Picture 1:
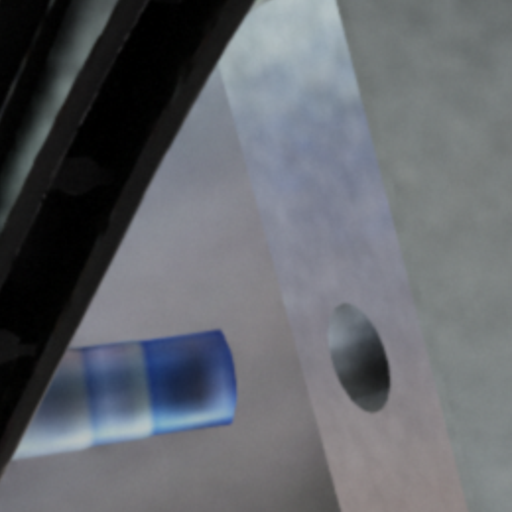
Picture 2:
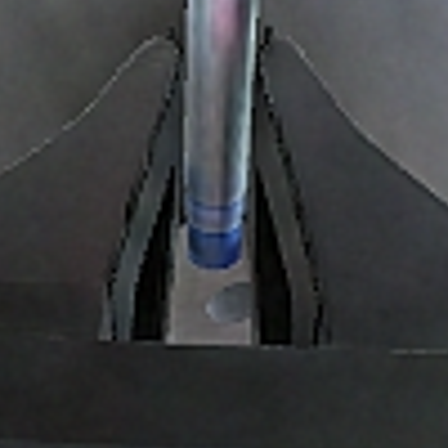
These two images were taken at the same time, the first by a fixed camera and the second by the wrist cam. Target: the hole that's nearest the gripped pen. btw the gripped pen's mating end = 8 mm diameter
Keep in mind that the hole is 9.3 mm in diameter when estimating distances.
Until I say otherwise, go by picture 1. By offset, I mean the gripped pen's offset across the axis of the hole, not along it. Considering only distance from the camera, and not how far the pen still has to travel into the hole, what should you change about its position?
Move it farther from the camera
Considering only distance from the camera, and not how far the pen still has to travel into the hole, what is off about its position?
It is too close to the camera
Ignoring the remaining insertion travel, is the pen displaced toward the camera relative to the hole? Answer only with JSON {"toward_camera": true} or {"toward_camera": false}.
{"toward_camera": true}
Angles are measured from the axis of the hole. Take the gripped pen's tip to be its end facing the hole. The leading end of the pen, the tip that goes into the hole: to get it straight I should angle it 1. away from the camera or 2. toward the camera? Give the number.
1
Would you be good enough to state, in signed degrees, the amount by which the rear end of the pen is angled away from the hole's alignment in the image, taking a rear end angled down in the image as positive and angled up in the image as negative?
-11°
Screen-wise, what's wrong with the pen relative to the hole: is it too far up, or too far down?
It's too far up on the screen.
